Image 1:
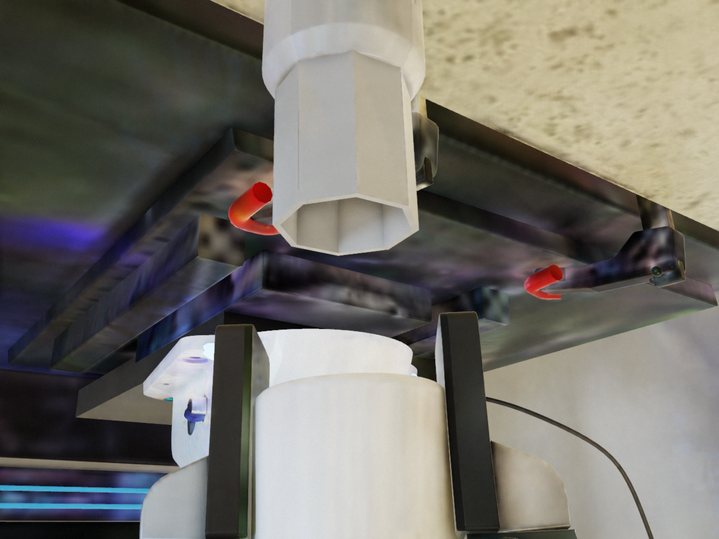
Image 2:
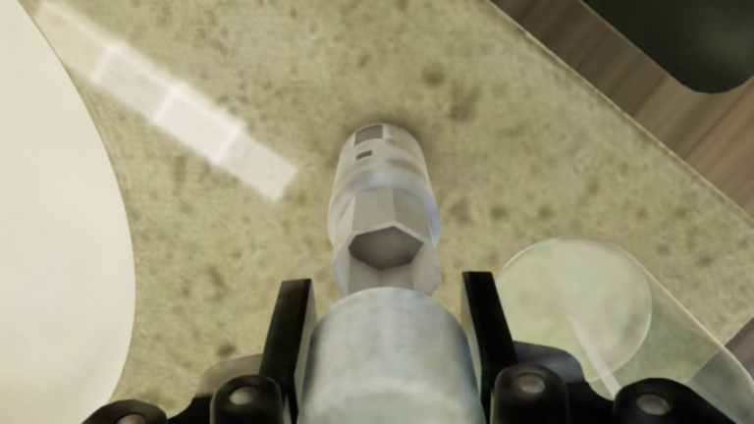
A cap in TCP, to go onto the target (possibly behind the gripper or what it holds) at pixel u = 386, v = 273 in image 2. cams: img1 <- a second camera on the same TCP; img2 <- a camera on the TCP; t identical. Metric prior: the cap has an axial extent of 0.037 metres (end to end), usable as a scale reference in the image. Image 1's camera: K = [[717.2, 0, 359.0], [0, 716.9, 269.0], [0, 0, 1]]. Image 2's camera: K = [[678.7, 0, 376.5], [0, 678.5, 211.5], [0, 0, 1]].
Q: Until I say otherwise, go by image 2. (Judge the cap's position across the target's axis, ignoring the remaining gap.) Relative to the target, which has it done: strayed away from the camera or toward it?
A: away
